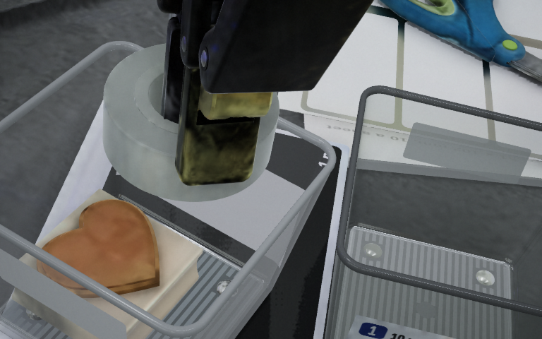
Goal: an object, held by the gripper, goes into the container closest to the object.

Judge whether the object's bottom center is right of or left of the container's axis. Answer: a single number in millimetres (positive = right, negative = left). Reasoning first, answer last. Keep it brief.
Bottom at (187, 140), container at (147, 164)
Gap along the axis ≈ 11.6 mm
Pushed straight in, it lands at (184, 165)
Its miss has a component of 37.4 px right
Scale that way ≈ 3.06 px/mm
Offset = 37.4 / 3.06 = 12.2 mm
Final answer: +12.2
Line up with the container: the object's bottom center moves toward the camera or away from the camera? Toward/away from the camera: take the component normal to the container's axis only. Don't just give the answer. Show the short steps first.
Bottom at (187, 140), container at (147, 164)
Gap along the axis ≈ 11.6 mm
Pushed straight in, it lands at (184, 165)
Its miss has a component of 2.7 px away from the camera
Scale that way ≈ 2.15 px/mm
Offset = 2.7 / 2.15 = 1.3 mm
Final answer: toward
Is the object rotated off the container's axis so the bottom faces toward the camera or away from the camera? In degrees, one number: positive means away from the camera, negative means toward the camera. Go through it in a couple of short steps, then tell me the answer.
Bottom at (187, 140)
10 mm back along its center line: (190, 117)
If it were straight, that would be at (190, 117)
The difference has a component of 0.1 px toward the camera
At about 2.13 px/mm, that's 0.1 / 2.13 = 0.0 mm
Its tail end leans asin(0.0 / 10) = 0° that way
Final answer: 0
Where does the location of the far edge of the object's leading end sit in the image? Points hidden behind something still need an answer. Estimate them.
(192, 86)
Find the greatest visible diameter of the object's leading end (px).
169 px
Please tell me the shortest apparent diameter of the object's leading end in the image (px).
116 px
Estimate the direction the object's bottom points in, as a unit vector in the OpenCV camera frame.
[-0.15, 0.70, 0.70]
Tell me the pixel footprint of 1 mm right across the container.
3.1
